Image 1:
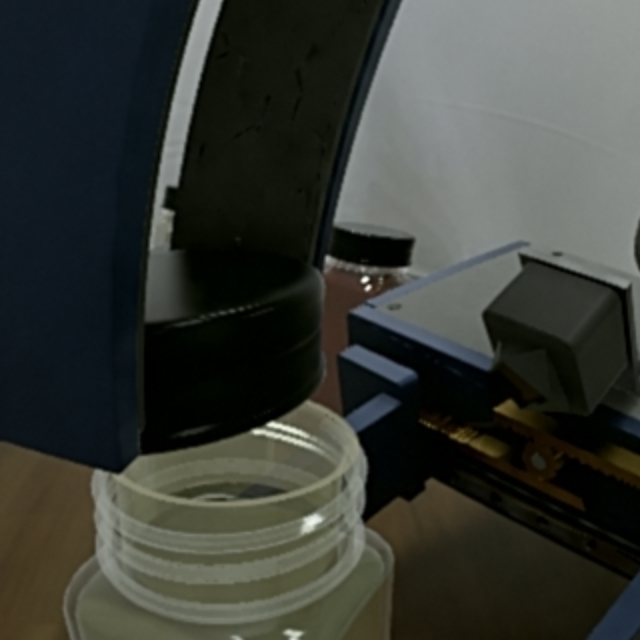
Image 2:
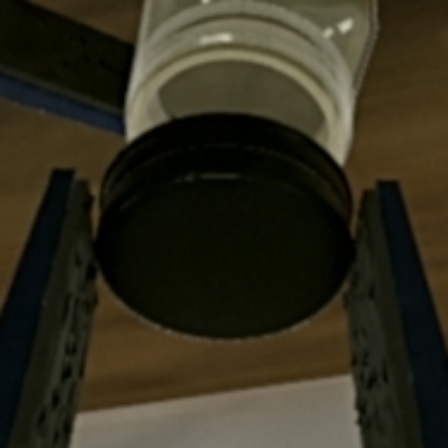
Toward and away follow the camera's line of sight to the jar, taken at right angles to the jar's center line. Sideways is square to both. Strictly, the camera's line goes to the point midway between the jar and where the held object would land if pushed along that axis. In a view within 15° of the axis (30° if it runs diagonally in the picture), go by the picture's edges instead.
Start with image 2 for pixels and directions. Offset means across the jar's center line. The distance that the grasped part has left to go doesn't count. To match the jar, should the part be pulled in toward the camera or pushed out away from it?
Pulled in

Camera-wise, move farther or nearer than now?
Nearer

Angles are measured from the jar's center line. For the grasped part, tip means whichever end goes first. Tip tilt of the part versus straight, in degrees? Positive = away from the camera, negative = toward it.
-4.7°

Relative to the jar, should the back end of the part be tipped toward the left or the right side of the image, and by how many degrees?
Toward the left side, 4.2 degrees

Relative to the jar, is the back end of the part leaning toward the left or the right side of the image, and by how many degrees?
Toward the right side, 4.2 degrees

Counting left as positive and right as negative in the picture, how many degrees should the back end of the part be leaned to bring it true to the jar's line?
4.2°
